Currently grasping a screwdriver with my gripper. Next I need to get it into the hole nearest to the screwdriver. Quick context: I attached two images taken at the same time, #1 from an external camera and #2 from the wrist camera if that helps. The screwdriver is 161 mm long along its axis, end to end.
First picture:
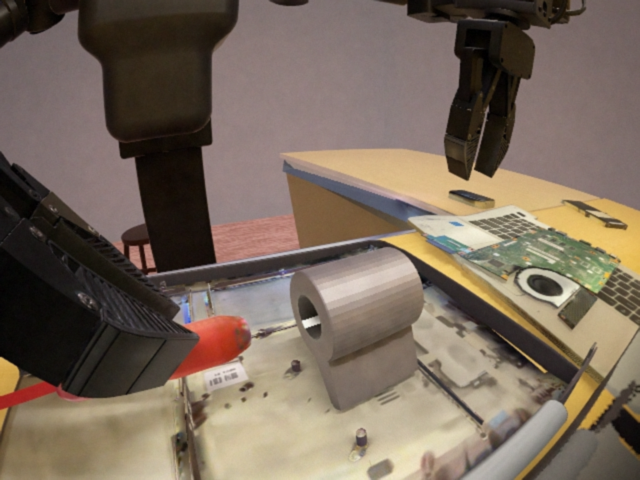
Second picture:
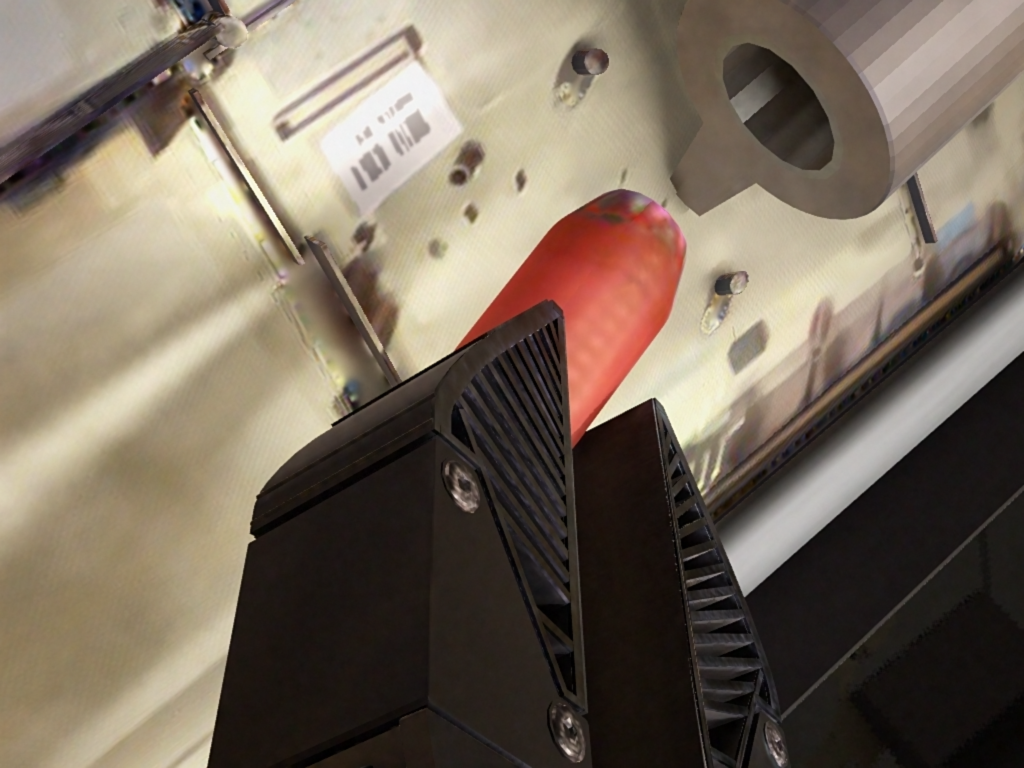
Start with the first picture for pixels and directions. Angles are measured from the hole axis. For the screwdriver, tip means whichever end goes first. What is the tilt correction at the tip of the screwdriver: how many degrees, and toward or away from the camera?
11° toward the camera
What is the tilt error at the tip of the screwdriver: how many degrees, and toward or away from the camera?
11° away from the camera
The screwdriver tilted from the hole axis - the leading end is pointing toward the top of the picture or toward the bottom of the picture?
up
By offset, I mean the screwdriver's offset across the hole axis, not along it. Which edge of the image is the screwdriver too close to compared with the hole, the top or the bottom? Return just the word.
top
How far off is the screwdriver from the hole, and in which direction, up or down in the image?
4 mm up
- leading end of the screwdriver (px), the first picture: [246, 329]
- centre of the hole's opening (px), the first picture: [309, 317]
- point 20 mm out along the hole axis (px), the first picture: [270, 330]
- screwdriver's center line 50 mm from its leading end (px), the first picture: [141, 363]
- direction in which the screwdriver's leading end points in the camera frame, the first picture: [0.78, -0.19, 0.60]
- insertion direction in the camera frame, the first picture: [0.88, -0.20, 0.44]
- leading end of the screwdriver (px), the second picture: [653, 214]
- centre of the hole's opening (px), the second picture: [776, 109]
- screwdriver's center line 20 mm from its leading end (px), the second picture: [578, 312]
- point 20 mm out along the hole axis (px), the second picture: [693, 181]
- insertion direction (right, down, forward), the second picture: [0.73, -0.65, 0.21]
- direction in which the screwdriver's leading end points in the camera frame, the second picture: [0.60, -0.78, 0.17]
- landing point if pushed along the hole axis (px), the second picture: [785, 100]
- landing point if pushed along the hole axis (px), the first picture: [307, 310]
